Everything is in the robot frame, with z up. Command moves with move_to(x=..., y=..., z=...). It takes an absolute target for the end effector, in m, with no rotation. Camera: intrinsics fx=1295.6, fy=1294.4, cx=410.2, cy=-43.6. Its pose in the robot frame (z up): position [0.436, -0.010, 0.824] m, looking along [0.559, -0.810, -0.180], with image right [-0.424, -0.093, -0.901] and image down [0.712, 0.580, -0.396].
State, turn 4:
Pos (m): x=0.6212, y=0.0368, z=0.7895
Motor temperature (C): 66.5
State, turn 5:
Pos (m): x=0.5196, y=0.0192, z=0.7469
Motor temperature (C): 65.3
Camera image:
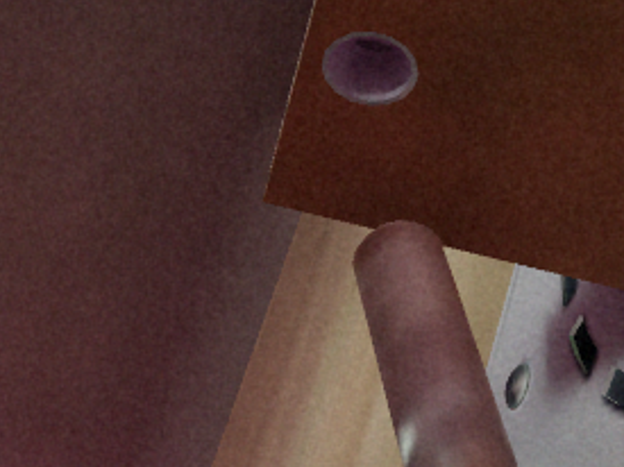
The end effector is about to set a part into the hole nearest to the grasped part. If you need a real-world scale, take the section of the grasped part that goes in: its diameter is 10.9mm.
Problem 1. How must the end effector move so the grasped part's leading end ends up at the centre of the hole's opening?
move_to(x=0.5190, y=-0.0097, z=0.7544)
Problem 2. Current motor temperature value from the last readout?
65.3 C
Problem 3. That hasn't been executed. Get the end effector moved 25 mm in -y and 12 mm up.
move_to(x=0.5196, y=-0.0058, z=0.7589)
